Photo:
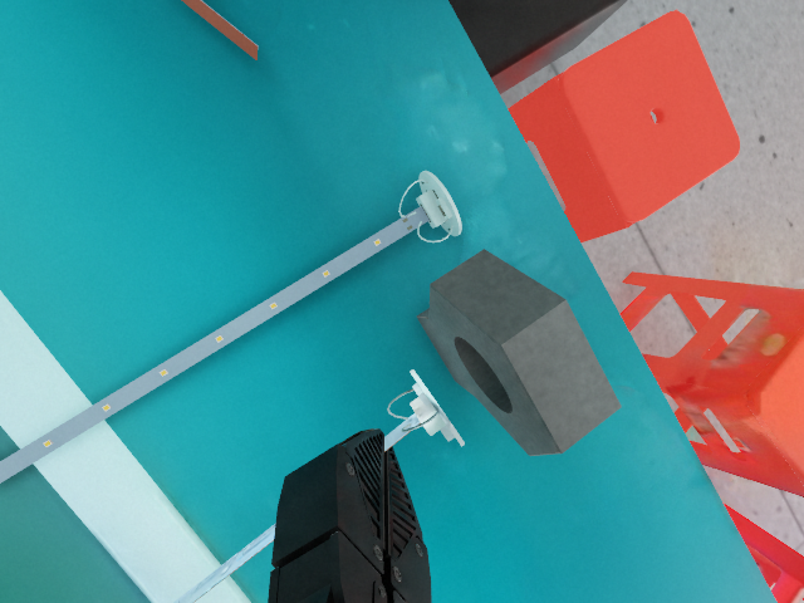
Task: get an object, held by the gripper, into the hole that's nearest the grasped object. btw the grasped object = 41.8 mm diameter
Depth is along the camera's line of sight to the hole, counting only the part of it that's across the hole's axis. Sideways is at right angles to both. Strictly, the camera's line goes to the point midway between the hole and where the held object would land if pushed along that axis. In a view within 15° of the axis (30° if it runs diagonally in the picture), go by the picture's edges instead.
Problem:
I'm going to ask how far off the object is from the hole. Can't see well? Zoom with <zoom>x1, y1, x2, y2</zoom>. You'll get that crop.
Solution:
<zoom>80, 143, 540, 603</zoom>
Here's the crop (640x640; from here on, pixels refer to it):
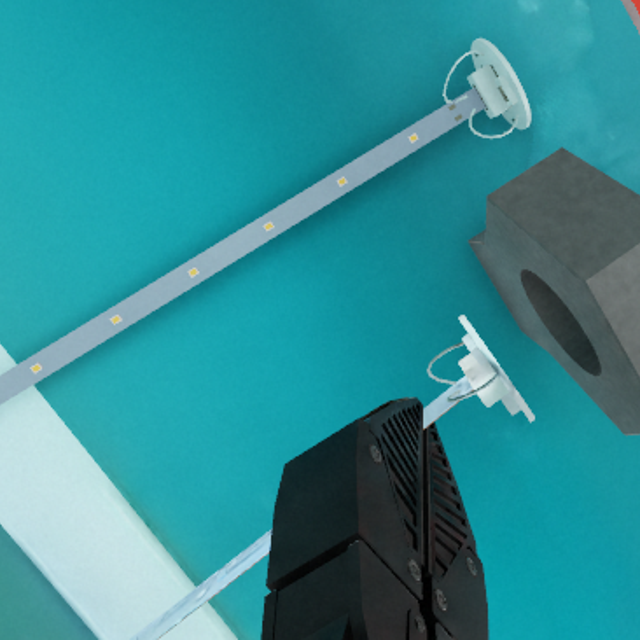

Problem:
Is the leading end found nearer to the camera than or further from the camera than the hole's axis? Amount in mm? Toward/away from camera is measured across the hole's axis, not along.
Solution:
Unclear from this view: probably between 5 mm nearer and 7 mm further. A closer look or another angle would help.

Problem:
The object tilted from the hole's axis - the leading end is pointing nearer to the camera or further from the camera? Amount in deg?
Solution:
6 degrees nearer

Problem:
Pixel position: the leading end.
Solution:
(498, 364)

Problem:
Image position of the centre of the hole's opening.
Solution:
(558, 322)

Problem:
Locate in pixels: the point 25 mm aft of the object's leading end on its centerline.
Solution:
(438, 408)

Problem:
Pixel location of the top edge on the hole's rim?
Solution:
(520, 270)

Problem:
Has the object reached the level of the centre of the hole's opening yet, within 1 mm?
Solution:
no

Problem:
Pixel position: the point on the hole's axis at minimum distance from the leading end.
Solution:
(499, 364)

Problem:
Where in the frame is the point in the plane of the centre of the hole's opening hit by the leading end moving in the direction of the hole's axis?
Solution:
(557, 323)

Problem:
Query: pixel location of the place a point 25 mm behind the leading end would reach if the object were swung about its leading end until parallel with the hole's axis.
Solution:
(437, 408)
